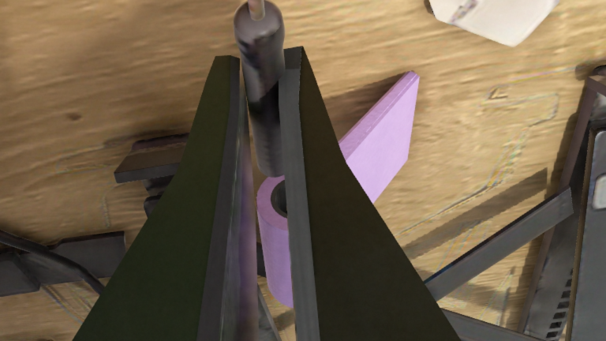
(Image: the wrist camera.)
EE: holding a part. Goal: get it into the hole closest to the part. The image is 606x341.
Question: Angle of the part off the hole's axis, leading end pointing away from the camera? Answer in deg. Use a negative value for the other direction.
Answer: 19
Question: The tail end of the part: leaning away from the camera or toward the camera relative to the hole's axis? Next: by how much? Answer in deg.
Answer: Toward, 19°
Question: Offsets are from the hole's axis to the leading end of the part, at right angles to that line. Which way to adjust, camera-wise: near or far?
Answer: Far.
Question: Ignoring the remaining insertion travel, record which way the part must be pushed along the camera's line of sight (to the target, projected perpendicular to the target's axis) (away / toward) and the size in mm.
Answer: Away, 3.4 mm
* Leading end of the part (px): [274, 163]
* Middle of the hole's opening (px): [298, 197]
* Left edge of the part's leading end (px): [257, 164]
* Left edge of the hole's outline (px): [275, 199]
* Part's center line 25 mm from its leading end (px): [269, 114]
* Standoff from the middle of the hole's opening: 18.2 mm
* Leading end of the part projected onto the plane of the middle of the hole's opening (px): [279, 209]
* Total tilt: 19°
